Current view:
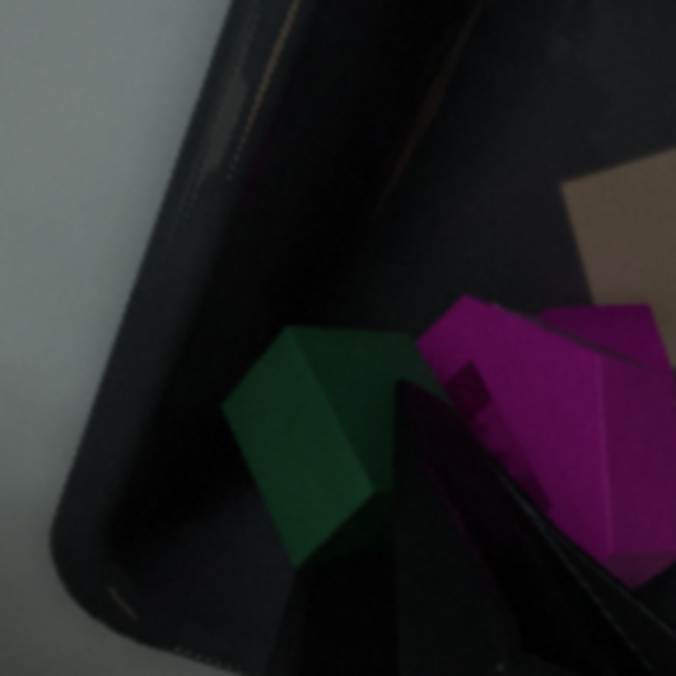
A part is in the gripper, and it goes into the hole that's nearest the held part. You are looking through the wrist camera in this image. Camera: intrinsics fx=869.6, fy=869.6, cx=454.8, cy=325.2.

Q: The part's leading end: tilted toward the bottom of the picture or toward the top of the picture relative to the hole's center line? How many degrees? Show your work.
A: Leading end at (414, 435)
30 mm back along its center line: (314, 443)
If it were straight, that would be at (314, 423)
The difference has a component of 19.7 px toward the bottom of the picture
At about 5.11 px/mm, that's 19.7 / 5.11 = 3.9 mm
Its back end leans asin(3.9 / 30) = 7° that way, so its leading end points toward the top of the picture
Answer: 7° up
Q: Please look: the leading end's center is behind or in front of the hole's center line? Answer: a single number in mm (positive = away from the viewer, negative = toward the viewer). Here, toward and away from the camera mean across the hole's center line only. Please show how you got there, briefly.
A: Leading end at (414, 435), hole at (468, 464)
Gap along the axis ≈ 6.8 mm
Pushed straight in, it lands at (434, 438)
Its miss has a component of 36.7 px away from the viewer
Scale that way ≈ 3.43 px/mm
Offset = 36.7 / 3.43 = 10.7 mm
Answer: 10.7
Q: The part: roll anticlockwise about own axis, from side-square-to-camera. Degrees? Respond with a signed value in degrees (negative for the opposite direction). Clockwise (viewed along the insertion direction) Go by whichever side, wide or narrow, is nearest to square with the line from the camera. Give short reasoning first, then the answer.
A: Across its leading end, its midline runs from (376, 368) to (456, 508)
Square to the camera, that would run from (409, 350) to (420, 522)
So it's rolled about 32° anticlockwise
Answer: 32
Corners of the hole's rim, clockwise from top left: (396, 428), (471, 359), (552, 507), (465, 575)
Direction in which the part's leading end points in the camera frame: [0.62, 0.05, 0.78]
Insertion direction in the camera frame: [0.62, 0.18, 0.76]
